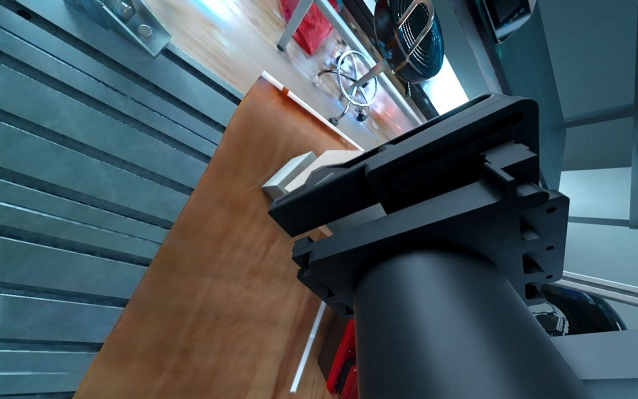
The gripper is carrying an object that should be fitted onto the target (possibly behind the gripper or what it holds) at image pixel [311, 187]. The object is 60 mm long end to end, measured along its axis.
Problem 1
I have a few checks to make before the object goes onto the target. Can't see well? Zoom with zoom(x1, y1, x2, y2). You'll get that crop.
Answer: zoom(240, 120, 380, 260)
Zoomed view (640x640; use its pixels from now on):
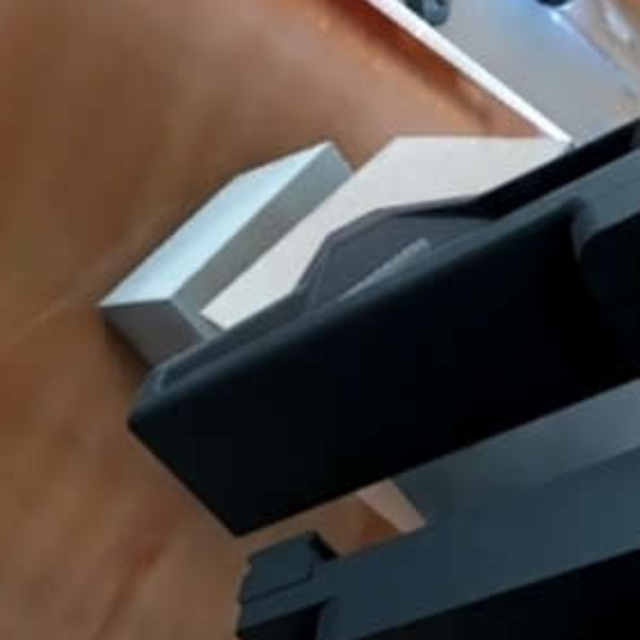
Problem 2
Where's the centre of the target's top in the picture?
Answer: [326, 307]
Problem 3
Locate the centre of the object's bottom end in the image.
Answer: [374, 321]
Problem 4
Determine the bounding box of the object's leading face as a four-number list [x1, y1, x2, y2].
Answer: [198, 136, 519, 492]
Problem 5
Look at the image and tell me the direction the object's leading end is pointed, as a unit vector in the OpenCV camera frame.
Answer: [-0.44, -0.23, 0.87]
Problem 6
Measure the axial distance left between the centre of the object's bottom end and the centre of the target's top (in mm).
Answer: 22.3
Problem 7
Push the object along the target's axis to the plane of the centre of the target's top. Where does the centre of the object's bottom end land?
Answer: [326, 322]
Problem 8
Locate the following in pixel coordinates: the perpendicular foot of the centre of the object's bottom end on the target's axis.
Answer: [374, 304]
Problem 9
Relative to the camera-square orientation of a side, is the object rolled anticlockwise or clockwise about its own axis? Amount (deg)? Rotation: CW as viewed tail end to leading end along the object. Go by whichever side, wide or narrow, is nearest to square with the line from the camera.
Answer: 28 degrees clockwise
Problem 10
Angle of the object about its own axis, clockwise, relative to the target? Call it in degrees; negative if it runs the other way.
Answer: 0
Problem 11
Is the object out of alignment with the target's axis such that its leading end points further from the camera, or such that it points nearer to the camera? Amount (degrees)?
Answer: 6 degrees further
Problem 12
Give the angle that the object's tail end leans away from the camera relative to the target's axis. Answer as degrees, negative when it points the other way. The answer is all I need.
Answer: -6
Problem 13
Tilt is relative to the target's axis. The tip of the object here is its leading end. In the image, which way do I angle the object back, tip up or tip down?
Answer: Tip down
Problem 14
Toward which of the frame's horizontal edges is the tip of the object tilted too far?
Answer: Toward the top edge
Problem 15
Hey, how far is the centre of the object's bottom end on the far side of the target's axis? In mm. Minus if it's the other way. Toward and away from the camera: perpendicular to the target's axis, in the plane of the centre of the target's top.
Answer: -0.4
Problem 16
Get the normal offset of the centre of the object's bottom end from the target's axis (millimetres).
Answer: 3.9
